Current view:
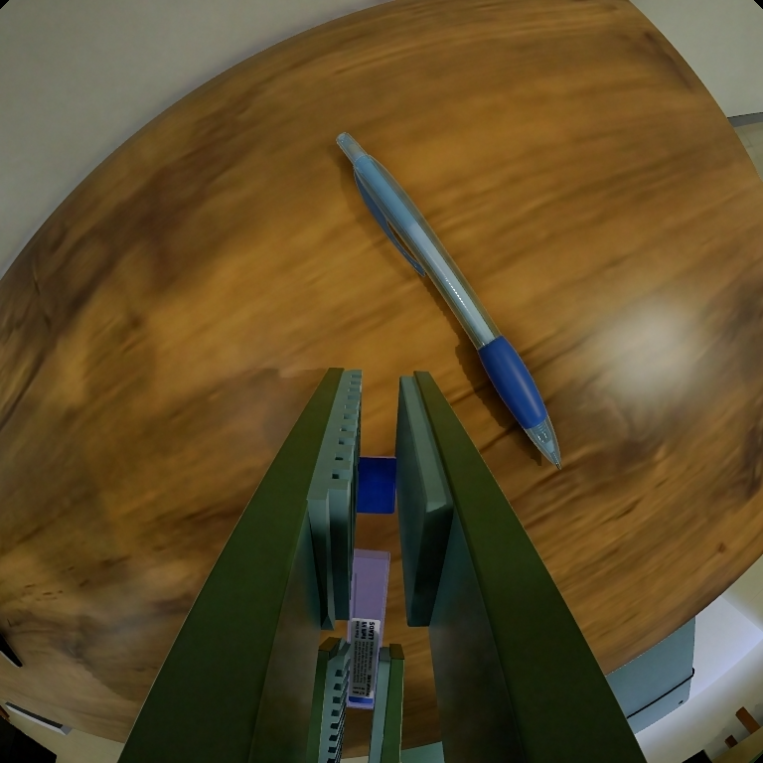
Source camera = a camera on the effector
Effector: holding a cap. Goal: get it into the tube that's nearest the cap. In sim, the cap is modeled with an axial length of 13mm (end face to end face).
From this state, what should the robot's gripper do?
Swing the cap's rear end 11.4° closer to the camera, pivoting on its leading end. Roll it 5.7° clockwise, as seen from its rear end. Move the cap 10 mm farther from the camera. Then guide it straight in.
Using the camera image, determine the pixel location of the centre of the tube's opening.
(370, 554)
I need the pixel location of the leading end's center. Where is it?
(373, 511)
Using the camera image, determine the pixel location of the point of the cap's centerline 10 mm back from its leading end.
(375, 468)
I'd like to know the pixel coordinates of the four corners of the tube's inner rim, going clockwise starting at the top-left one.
(353, 549), (388, 552), (387, 559), (351, 556)
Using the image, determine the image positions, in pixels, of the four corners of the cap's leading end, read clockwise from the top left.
(353, 509), (393, 510), (394, 514), (352, 512)
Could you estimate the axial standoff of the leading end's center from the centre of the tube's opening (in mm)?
17 mm
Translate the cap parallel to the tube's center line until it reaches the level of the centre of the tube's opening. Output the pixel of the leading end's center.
(369, 574)
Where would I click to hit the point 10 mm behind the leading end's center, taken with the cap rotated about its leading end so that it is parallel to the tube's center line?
(376, 470)
